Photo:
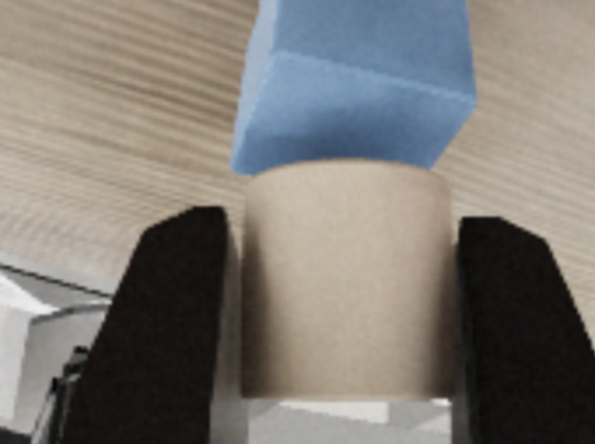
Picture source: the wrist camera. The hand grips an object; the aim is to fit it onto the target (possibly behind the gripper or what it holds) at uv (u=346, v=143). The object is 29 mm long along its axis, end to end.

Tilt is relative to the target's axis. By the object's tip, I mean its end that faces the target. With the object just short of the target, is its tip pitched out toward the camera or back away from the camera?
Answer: Out toward the camera
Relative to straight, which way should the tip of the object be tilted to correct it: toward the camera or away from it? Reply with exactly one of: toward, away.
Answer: away
